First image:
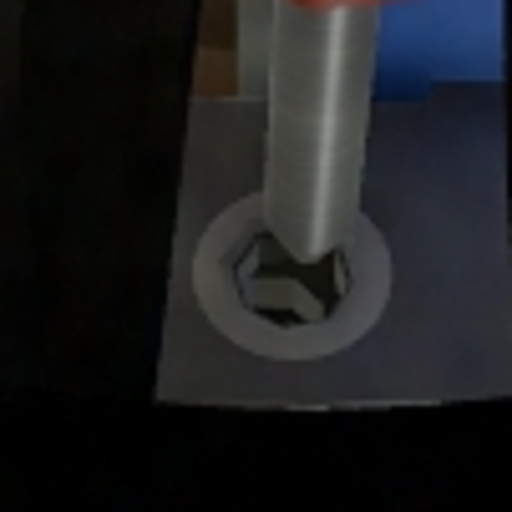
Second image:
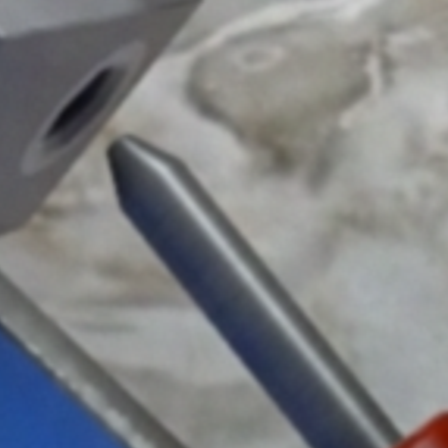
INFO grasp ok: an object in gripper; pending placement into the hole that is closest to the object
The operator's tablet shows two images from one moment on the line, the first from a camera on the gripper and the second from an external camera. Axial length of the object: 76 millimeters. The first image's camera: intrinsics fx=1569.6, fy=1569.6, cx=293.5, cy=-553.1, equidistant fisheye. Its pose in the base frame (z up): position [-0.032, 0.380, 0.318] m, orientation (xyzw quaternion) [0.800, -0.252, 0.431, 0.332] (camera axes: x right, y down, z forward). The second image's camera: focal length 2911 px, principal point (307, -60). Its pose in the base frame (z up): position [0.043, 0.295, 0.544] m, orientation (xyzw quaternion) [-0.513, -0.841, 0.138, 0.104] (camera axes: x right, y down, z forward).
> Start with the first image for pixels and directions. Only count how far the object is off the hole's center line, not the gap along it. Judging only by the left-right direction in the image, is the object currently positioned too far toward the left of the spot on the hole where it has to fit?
No
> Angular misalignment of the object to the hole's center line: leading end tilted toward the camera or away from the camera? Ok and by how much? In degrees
8.8° toward
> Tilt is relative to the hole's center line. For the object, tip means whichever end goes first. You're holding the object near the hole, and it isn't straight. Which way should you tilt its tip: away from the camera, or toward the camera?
away
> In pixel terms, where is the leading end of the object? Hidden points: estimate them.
(307, 249)
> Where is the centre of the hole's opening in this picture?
(292, 271)
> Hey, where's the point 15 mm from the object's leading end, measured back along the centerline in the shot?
(316, 135)
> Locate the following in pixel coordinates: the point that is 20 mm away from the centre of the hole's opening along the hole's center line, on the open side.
(300, 156)
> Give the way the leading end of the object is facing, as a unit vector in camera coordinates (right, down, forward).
[-0.04, 0.90, 0.44]
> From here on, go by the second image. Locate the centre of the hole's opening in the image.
(83, 107)
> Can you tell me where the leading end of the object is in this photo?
(116, 141)
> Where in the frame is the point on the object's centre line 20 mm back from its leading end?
(256, 317)
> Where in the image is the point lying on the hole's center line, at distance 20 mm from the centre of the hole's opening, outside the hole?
(245, 257)
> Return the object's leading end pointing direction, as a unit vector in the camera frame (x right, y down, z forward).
[-0.63, -0.76, 0.18]
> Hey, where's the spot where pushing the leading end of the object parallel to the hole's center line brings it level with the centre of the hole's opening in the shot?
(80, 107)
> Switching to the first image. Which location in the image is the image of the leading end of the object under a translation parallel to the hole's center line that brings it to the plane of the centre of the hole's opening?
(305, 273)
